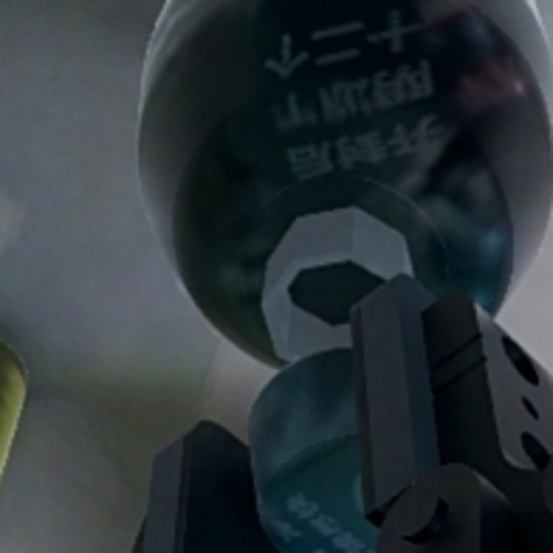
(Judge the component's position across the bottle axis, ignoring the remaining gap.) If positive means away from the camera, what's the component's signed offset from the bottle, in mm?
+2.9 mm
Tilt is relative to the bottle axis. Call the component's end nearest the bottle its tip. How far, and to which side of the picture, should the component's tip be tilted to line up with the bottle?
8° to the right
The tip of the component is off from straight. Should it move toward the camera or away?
away
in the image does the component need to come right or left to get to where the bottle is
left
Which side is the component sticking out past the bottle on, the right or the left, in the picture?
right
